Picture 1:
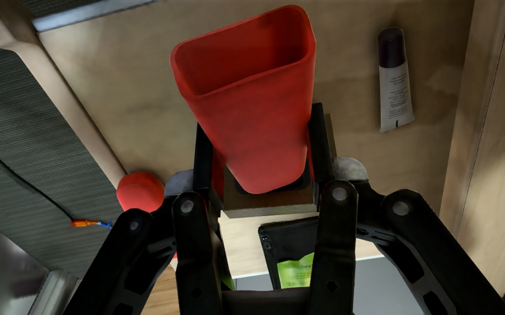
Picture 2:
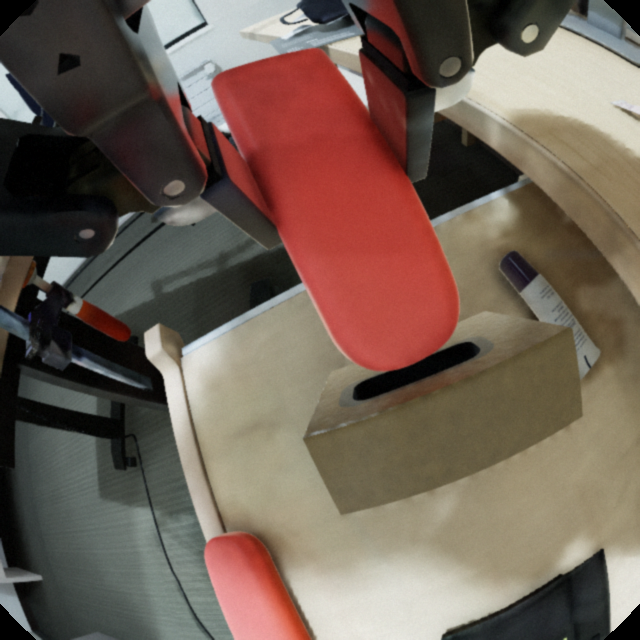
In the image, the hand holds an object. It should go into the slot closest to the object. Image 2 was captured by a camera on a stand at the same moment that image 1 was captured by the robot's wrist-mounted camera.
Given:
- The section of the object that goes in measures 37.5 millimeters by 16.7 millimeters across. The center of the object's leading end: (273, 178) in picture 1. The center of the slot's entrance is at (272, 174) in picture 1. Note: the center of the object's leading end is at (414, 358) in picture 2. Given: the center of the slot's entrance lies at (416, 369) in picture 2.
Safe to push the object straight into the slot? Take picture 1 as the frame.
Not yet. Tilt the object's rear end 2° right and 3° towards the camera, pivoting on its leading end. Turn it 15° clockwise, as seen from its rear end. Shift the object 3.6 mm away from the camera. Then push it straight in.
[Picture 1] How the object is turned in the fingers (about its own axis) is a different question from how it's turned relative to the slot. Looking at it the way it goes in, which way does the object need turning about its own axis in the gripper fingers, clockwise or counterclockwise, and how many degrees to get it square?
16° clockwise
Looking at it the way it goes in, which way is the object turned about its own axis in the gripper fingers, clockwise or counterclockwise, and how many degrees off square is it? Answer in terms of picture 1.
16° counterclockwise
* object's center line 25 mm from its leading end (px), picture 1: (269, 162)
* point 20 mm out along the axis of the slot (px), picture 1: (271, 163)
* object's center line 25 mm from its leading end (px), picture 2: (377, 272)
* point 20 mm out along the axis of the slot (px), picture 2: (392, 303)
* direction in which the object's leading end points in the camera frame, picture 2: [0.40, 0.91, -0.03]
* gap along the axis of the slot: 4.5 mm
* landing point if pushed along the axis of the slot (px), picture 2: (419, 372)
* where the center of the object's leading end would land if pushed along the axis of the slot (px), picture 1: (273, 180)
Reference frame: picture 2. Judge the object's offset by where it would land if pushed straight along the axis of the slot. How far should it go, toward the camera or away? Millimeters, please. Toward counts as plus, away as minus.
-3.5 mm
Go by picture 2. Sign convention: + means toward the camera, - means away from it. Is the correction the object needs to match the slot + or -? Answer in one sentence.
The correction is -.
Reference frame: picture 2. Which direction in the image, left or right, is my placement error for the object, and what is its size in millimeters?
Right, 0.6 mm
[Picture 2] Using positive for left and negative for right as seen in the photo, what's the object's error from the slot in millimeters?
-0.6 mm
